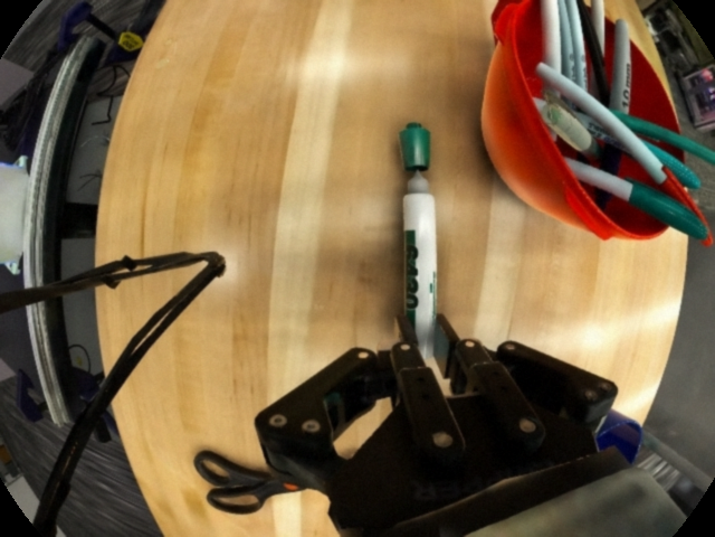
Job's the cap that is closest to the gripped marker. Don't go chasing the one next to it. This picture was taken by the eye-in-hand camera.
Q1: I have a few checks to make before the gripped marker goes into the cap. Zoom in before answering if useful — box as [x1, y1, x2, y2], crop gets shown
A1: [360, 130, 480, 250]
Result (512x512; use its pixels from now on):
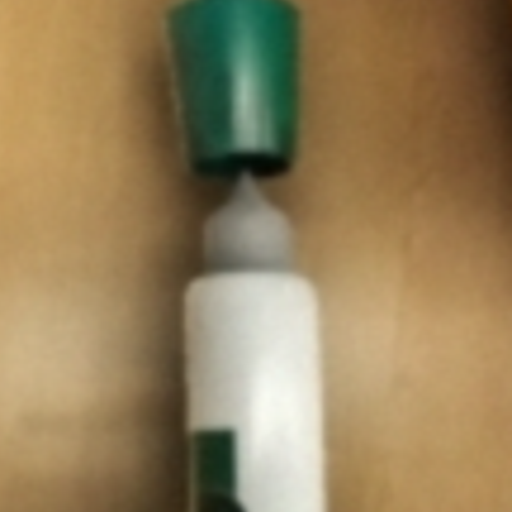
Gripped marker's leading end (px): [245, 172]
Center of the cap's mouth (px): [241, 167]
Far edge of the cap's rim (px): [242, 179]
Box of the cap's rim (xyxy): [189, 153, 293, 179]
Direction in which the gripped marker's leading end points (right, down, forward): [-0.02, -1.00, -0.07]
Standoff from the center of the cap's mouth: 1.3 mm
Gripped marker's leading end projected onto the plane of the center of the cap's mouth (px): [244, 163]
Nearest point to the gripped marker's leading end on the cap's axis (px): [241, 176]
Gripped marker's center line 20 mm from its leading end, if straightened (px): [252, 320]

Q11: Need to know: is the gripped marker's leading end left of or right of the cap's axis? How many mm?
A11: 0.5 mm right

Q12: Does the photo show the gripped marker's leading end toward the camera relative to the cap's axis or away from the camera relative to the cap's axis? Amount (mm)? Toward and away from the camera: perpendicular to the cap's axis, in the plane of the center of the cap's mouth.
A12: Can't tell exactly from this view: somewhere between 9.0 mm toward and 2.0 mm away. A closer look or another angle would help.
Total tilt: 1.3°
